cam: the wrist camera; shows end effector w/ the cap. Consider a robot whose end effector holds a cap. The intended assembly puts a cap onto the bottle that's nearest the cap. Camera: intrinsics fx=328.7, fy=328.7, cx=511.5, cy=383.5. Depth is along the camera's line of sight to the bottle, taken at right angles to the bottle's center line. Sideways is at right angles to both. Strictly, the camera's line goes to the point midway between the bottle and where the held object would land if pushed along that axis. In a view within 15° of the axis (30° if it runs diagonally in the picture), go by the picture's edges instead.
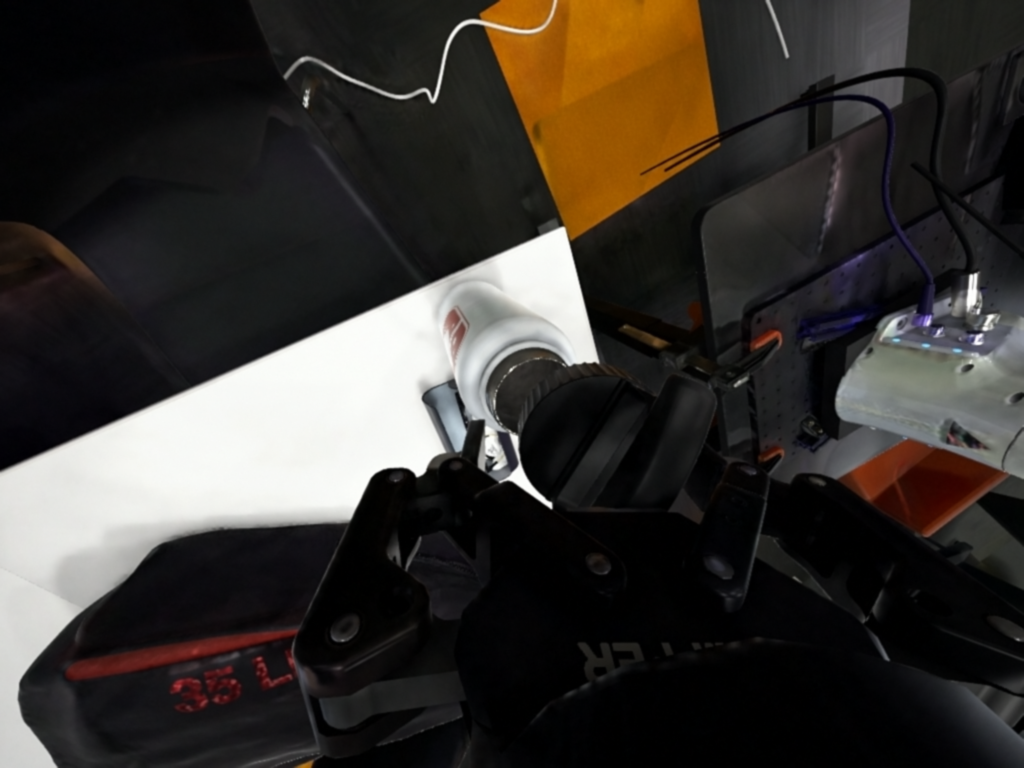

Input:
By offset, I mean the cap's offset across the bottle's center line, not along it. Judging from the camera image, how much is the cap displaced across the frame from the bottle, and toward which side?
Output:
11.7 mm toward the right
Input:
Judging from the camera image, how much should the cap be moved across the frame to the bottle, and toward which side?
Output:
11.7 mm toward the left
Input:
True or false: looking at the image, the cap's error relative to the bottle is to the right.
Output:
True
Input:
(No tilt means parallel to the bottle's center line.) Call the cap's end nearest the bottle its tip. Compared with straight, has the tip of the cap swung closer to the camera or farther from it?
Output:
farther
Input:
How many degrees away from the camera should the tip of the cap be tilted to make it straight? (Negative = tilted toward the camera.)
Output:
-14°
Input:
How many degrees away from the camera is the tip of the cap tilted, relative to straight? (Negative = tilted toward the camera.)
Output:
14°
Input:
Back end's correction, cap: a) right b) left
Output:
a
